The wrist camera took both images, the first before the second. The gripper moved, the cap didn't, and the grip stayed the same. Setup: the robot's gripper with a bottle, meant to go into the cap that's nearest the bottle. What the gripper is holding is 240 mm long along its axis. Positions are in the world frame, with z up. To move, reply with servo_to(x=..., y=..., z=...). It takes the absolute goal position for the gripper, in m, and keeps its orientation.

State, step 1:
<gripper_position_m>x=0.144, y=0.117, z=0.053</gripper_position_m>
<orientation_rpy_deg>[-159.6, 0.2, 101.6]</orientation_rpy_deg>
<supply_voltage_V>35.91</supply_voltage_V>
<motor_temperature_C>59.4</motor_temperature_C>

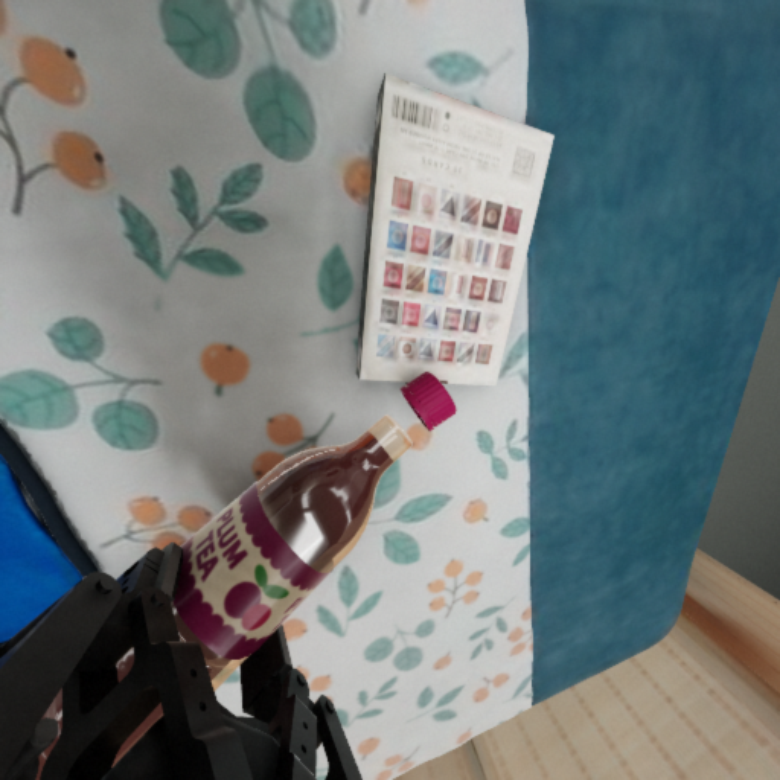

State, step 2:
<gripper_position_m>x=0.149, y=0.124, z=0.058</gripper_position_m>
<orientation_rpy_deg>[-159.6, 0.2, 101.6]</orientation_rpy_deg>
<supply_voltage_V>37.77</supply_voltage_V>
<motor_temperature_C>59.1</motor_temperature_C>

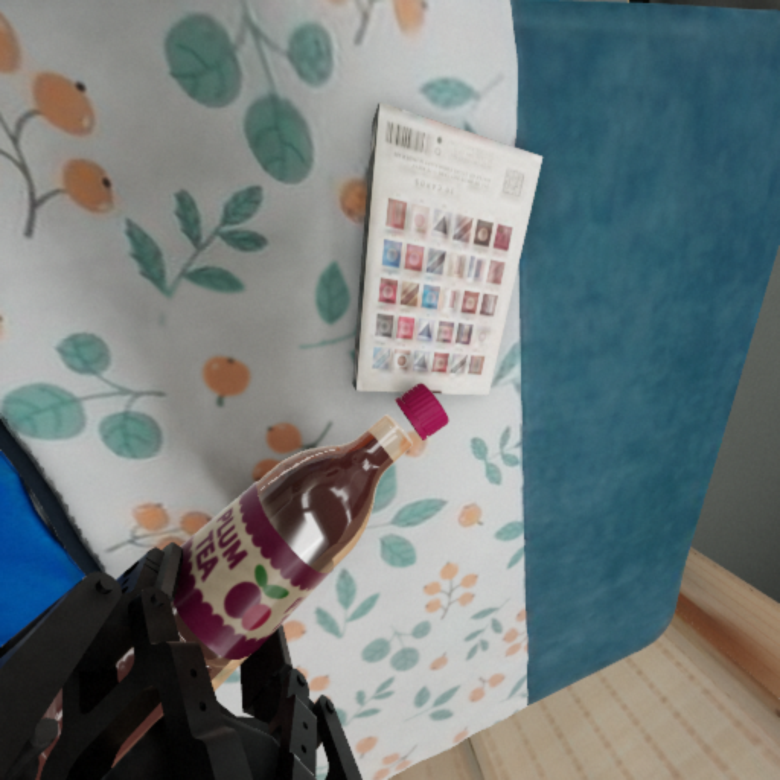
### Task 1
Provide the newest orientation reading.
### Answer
[-159.6, 0.2, 101.6]
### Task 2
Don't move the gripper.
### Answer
servo_to(x=0.149, y=0.124, z=0.058)
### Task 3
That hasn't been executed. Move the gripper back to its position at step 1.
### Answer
servo_to(x=0.144, y=0.117, z=0.053)
